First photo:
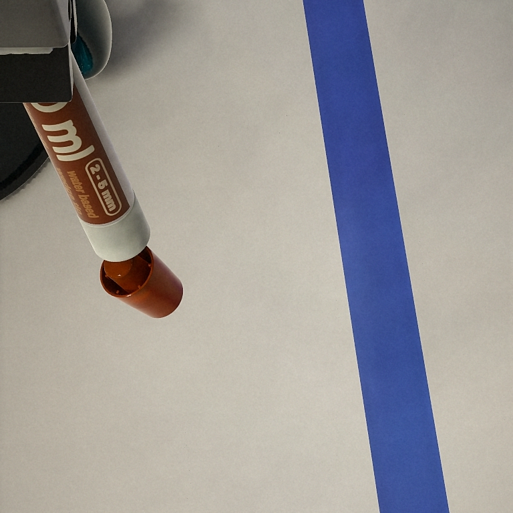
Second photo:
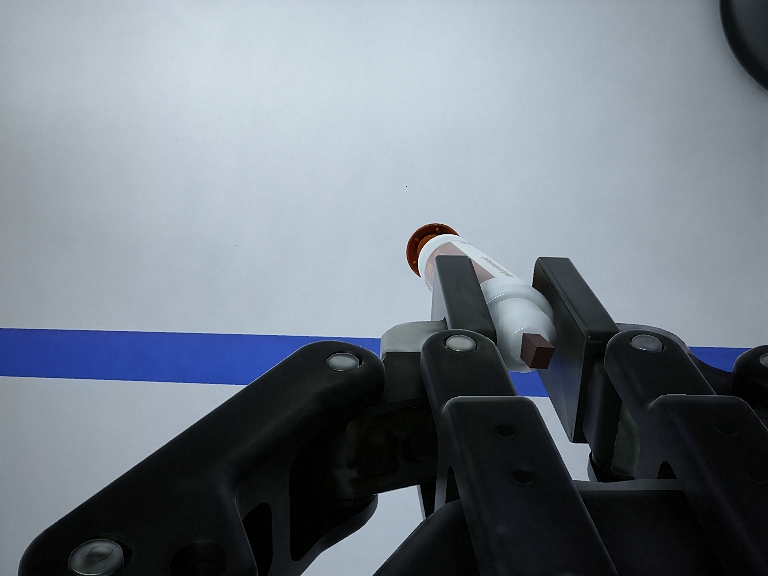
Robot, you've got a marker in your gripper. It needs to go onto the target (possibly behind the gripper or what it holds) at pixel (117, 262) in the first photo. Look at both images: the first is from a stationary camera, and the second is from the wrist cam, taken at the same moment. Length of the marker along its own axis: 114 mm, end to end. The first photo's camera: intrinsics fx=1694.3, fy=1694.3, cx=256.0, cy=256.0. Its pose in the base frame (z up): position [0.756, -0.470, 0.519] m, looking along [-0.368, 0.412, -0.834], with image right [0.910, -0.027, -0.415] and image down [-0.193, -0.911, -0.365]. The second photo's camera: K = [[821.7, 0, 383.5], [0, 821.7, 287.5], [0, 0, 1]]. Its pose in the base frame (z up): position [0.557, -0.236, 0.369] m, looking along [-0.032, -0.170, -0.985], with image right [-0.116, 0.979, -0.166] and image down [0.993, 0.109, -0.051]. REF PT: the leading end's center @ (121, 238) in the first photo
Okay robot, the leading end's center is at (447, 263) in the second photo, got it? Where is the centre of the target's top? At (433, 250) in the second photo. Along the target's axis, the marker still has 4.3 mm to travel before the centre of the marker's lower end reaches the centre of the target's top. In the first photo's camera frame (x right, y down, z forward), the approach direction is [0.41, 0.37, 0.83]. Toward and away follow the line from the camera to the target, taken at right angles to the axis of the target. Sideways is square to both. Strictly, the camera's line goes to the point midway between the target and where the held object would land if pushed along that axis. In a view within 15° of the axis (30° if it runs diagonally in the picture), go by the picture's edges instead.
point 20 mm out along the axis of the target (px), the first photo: (83, 236)
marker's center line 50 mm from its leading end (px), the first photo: (68, 124)
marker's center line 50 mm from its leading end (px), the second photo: (476, 292)
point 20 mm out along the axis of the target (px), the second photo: (425, 243)
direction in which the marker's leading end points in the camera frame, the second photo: [-0.06, -0.17, 0.98]
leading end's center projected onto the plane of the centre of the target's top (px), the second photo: (448, 264)
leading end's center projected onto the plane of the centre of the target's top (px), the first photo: (129, 244)

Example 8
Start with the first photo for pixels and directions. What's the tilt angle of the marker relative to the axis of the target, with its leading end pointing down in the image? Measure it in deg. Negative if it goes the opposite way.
18

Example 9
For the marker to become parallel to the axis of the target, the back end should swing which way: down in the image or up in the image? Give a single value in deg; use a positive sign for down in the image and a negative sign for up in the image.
18
